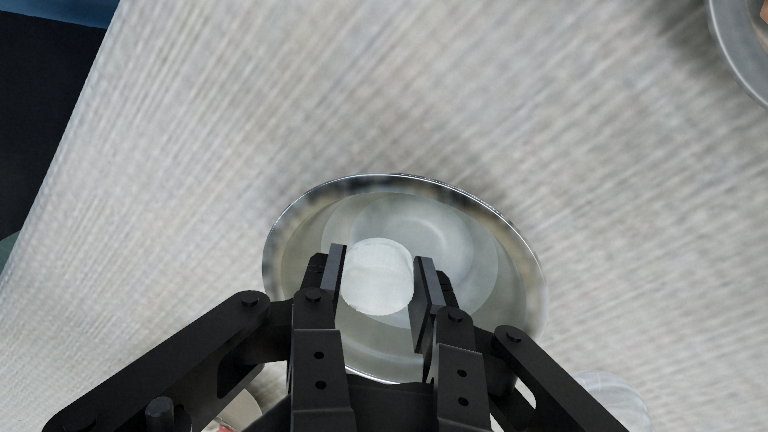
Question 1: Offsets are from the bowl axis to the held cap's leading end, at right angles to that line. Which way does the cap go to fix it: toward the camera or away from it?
Away from the camera, 23.4 mm.

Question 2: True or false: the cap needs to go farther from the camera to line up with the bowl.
True

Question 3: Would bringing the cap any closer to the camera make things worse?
Yes

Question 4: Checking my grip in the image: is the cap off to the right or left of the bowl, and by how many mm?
Left, 12.6 mm

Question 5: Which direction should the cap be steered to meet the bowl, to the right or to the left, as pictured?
It should be steered to the right.

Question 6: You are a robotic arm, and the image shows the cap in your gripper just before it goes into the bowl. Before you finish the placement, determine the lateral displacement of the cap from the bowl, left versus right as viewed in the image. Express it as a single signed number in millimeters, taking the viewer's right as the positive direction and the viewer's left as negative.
-12.6 mm

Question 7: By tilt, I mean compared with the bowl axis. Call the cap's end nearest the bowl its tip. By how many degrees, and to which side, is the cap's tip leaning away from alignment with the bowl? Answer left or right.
10 degrees, left

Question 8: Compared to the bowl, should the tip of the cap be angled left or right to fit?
Right.

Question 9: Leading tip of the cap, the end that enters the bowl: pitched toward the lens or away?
Toward the lens
